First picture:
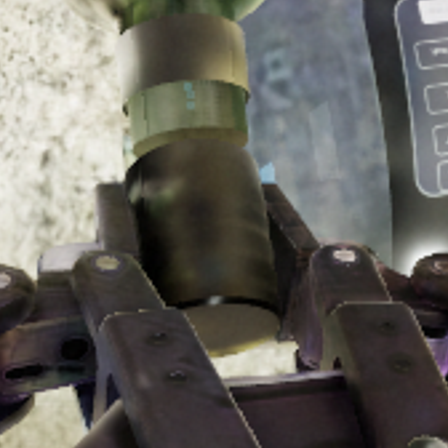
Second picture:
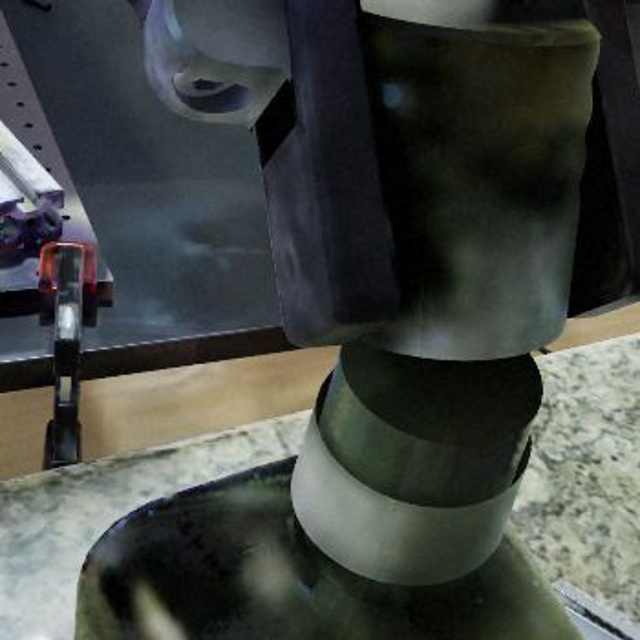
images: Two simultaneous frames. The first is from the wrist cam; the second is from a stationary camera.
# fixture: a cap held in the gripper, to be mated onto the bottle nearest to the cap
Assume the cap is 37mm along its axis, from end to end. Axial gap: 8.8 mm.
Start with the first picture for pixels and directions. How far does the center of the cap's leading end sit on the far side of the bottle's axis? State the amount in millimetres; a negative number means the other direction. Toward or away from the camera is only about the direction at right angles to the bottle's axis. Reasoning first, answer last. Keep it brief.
The first picture: leading end at (191, 180), bottle at (190, 146)
The second picture: leading end at (447, 309), bottle at (444, 368)
Let g be the gap along the axis, d the offset away from the first picture's camera, and s the offset to the right in the first picture
s ≈ -0.6 mm
In the first picture it looks 7.7 mm out along the axis: 0.96 g + 0.29 d = 7.7
In the second picture it looks -2.0 mm across the axis (right is positive): 0.7 d + 0.71 s = -2.0
Solving: g = 8.7 mm, d = -2.2 mm
Answer: -2.2

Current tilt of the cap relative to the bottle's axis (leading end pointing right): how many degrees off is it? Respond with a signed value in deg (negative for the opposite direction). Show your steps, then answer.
Leading end at (191, 180)
30 mm back along its center line: (204, 301)
If it were straight, that would be at (201, 314)
The difference has a component of 4.1 px right
At about 4.77 px/mm, that's 4.1 / 4.77 = 0.9 mm
Its tail end leans asin(0.9 / 30) = 2° that way, so its leading end points left
Answer: -2

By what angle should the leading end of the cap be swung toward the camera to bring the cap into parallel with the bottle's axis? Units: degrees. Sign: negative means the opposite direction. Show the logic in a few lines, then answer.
If it were straight, the cap would be seen about 76° from end-on
It's seen about 56° from end-on
Its tail end leans 76 - 56 = 20° toward the camera, so its leading end points away from the camera
Answer: 20
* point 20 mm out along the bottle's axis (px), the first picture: (197, 231)
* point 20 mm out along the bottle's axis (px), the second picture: (483, 252)
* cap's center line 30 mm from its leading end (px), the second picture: (465, 75)
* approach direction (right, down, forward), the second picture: [-0.31, 0.73, 0.61]
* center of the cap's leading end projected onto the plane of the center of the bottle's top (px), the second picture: (431, 358)
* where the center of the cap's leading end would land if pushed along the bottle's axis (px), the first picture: (187, 143)
